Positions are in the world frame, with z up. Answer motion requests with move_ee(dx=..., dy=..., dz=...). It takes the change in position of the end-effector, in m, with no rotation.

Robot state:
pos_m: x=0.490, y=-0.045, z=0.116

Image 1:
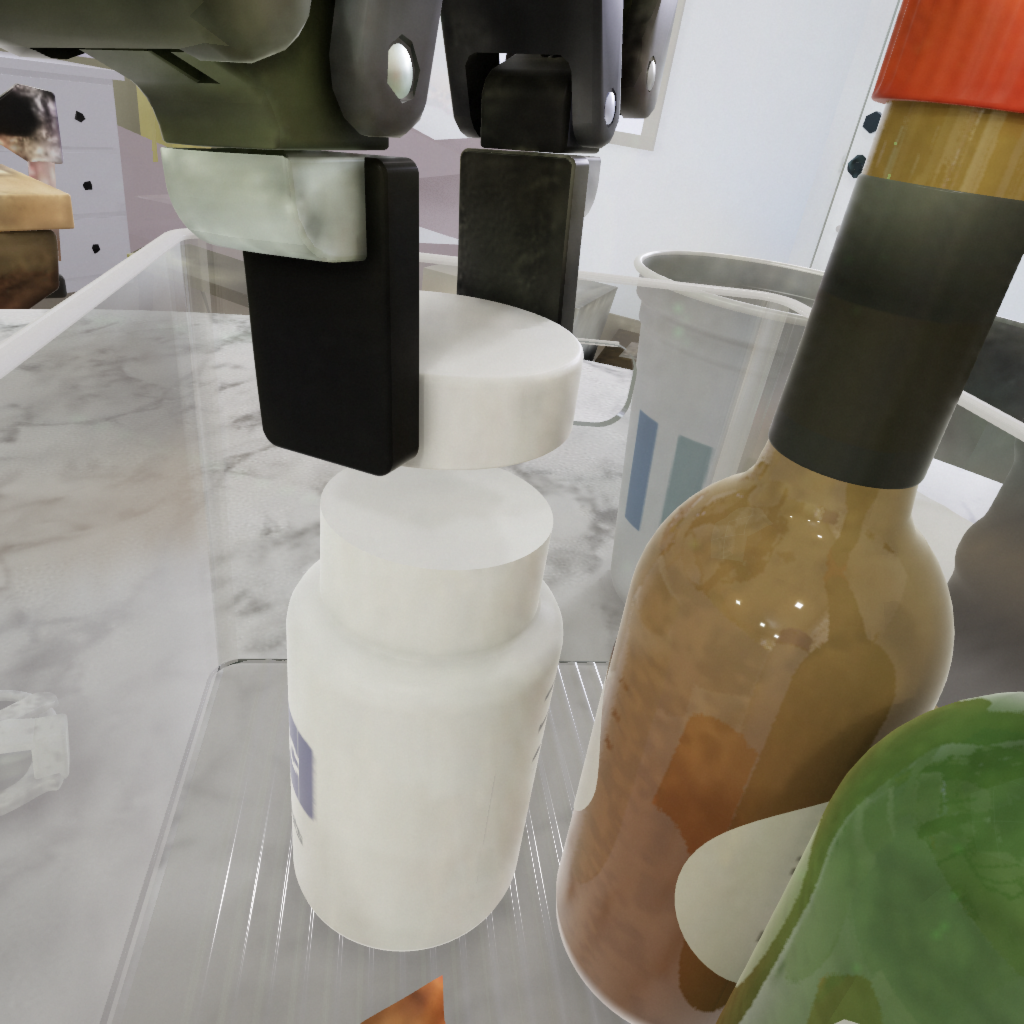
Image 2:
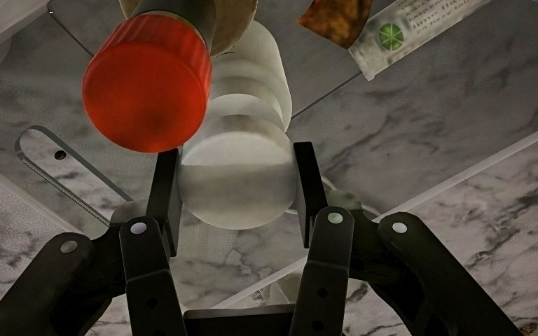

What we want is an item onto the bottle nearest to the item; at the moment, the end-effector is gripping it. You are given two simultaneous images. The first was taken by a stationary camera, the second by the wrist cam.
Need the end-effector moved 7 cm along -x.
move_ee(dx=-0.070, dy=0.000, dz=0.000)
